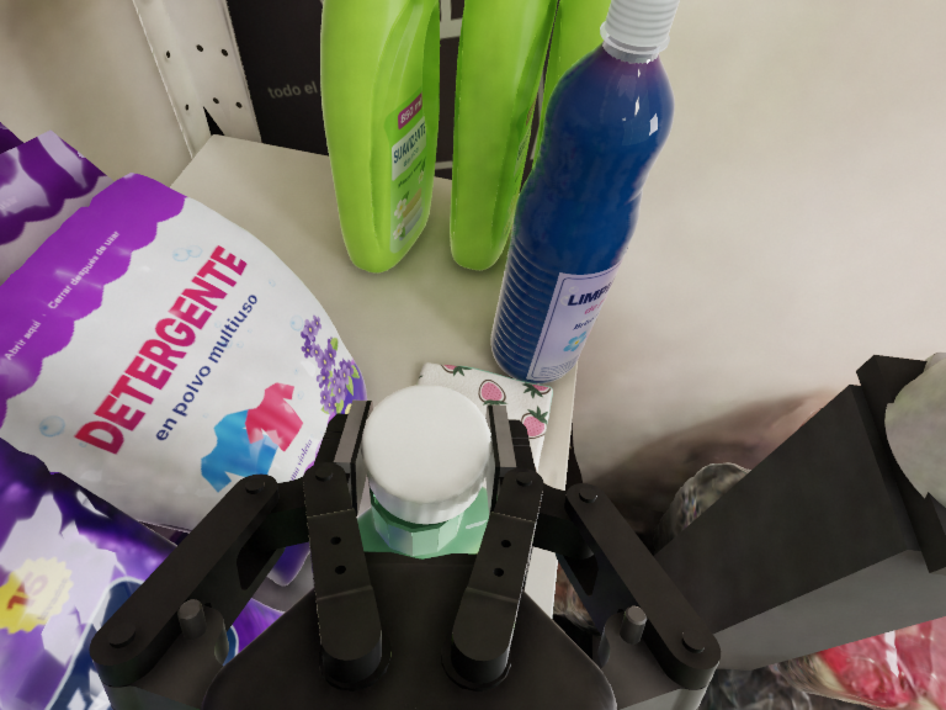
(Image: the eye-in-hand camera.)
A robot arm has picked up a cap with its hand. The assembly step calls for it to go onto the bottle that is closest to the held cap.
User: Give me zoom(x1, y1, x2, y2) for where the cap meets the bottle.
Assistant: zoom(360, 320, 590, 550)
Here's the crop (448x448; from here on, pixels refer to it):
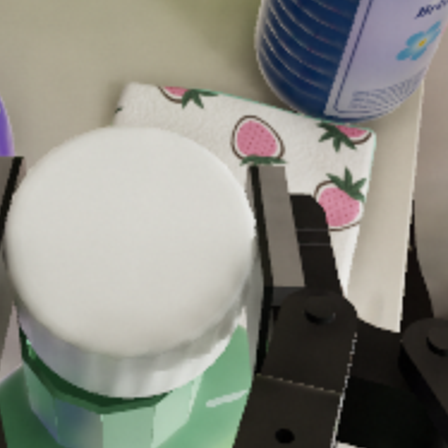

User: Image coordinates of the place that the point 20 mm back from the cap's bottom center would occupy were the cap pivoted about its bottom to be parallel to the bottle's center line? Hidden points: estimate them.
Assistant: (131, 241)

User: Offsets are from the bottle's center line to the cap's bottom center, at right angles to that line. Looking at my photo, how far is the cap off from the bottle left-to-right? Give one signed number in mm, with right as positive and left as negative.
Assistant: +3.1 mm

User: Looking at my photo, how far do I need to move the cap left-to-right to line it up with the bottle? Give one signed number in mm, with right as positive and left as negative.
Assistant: -3.1 mm

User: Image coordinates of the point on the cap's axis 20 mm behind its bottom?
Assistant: (131, 258)

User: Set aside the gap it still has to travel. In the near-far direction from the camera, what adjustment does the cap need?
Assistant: Move it nearer the camera.

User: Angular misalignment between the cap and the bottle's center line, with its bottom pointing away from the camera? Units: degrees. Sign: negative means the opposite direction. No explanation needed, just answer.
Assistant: +9

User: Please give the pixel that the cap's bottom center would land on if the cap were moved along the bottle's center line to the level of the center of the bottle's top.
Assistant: (130, 299)

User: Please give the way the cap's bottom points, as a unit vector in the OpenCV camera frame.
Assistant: [-0.08, 0.44, 0.89]

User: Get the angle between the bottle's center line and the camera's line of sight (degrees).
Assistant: 23

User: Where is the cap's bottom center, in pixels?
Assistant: (130, 288)

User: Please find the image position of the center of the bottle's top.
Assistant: (113, 317)
